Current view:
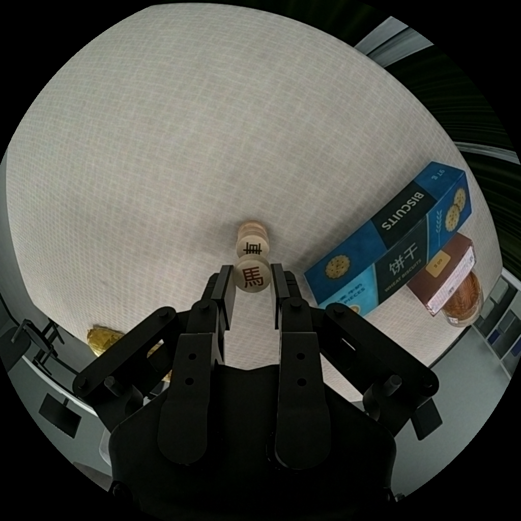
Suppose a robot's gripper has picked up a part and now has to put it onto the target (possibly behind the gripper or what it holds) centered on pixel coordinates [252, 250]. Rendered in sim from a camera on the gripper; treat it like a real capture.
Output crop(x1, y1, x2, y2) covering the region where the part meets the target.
crop(210, 200, 310, 300)
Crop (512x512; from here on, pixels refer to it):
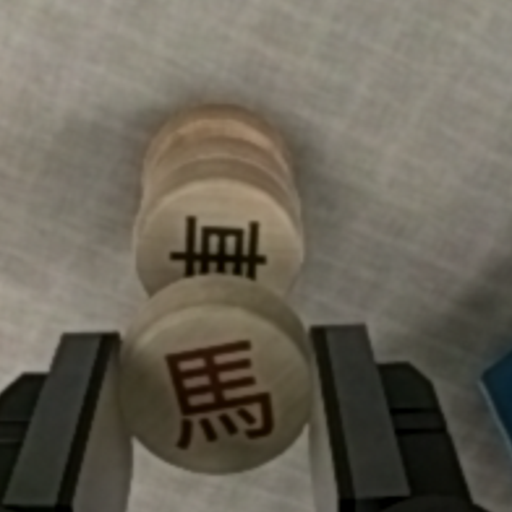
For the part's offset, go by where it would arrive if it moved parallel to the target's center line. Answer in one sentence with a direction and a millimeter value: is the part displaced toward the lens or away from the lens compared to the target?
It is displaced 5.8 mm away from the lens.
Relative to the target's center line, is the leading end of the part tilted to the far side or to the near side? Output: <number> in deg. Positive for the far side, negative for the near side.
2
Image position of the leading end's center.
(217, 356)
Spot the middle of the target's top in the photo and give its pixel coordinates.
(217, 258)
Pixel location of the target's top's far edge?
(215, 332)
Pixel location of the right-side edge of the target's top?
(303, 261)
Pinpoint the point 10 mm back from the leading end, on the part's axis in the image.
(215, 395)
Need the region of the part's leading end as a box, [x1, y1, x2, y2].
[124, 271, 310, 433]
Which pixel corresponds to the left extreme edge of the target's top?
(132, 256)
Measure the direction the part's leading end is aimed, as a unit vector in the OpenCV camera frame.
[-0.02, -0.44, 0.90]
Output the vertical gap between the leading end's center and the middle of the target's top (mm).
17.6 mm
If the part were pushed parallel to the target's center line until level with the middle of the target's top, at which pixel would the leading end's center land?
(219, 293)
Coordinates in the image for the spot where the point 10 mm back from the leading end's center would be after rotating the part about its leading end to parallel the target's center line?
(216, 398)
